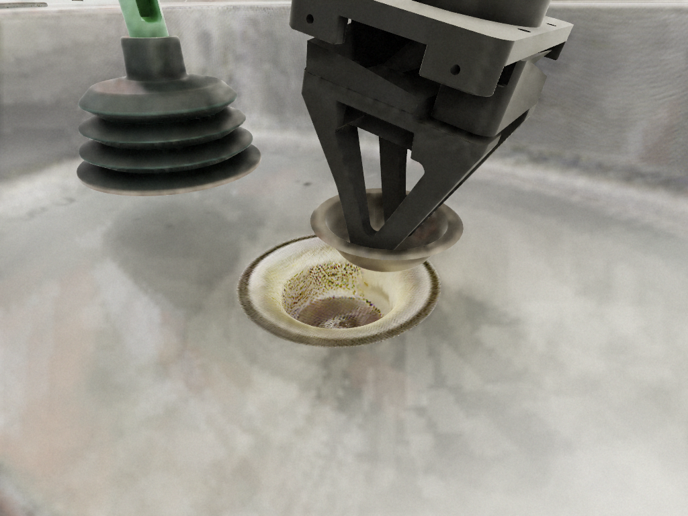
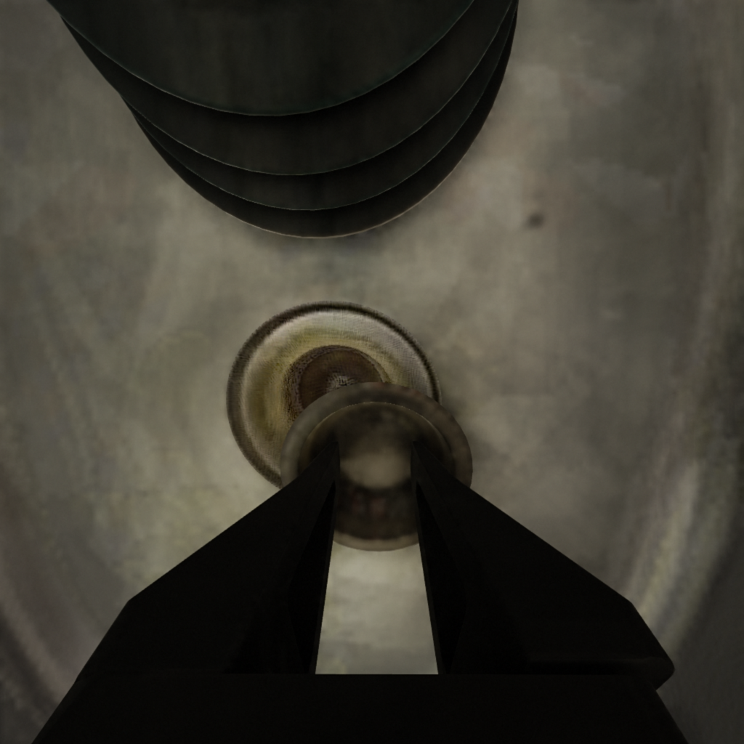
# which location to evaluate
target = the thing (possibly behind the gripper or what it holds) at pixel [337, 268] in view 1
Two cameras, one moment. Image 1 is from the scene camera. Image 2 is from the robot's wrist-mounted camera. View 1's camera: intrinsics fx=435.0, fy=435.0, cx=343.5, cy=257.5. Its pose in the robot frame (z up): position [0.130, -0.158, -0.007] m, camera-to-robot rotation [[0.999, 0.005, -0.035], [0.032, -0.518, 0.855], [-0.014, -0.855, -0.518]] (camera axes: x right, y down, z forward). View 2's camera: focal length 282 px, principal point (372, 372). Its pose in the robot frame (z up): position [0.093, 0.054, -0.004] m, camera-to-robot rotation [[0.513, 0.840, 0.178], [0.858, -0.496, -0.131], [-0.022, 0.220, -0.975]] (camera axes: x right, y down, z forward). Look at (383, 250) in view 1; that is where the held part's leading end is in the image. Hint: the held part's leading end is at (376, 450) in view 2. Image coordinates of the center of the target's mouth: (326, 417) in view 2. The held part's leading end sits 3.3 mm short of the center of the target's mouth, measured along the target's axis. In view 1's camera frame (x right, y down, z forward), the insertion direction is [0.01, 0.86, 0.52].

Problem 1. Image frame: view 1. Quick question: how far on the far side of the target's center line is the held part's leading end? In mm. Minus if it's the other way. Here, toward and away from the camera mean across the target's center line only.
12

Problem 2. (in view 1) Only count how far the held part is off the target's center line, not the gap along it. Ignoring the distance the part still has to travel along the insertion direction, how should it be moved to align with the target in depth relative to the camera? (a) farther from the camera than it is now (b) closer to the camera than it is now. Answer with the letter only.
b

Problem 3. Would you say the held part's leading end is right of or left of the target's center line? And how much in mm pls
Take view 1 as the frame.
22 mm right

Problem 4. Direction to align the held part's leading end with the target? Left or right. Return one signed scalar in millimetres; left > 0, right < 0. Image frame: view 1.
22

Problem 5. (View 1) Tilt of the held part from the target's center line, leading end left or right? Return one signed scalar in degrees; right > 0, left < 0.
-1
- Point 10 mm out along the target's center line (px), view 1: (337, 250)
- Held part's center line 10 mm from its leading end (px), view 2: (375, 463)
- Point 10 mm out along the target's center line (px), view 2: (321, 427)
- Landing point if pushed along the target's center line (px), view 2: (376, 446)
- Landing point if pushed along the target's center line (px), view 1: (383, 256)
